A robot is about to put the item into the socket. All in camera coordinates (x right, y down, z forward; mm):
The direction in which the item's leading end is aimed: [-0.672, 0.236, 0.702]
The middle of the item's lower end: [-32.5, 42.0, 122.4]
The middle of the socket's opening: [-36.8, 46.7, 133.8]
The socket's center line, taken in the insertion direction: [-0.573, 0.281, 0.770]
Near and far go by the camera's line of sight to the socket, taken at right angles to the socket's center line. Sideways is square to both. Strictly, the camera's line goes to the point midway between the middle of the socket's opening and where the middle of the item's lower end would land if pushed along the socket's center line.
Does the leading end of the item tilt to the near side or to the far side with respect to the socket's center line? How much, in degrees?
Near side, 7°

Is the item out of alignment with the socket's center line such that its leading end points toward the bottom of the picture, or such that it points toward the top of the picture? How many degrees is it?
Up, 1°

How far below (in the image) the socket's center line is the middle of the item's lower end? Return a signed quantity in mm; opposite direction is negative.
-1

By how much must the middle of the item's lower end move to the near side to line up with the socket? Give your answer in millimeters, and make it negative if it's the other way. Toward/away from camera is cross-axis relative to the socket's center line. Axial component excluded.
-4
